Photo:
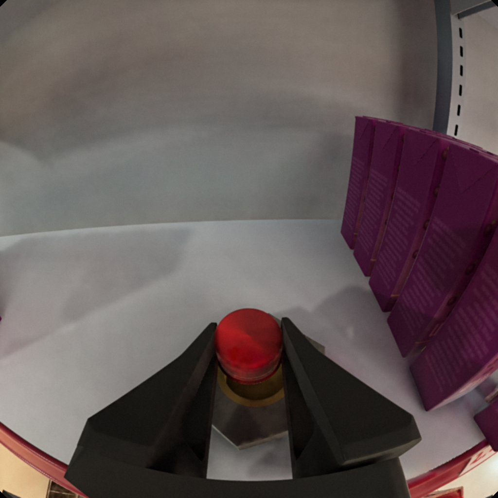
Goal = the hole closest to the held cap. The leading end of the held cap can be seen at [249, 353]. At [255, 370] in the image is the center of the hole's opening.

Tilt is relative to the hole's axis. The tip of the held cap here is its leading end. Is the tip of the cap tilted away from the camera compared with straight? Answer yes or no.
yes
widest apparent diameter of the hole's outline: 64 px
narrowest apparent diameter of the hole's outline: 55 px
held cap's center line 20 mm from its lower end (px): [248, 336]
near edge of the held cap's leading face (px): [250, 384]
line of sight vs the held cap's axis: 22°
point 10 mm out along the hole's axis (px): [255, 362]
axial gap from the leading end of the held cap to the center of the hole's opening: 20 mm
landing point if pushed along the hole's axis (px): [250, 371]
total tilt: 9°
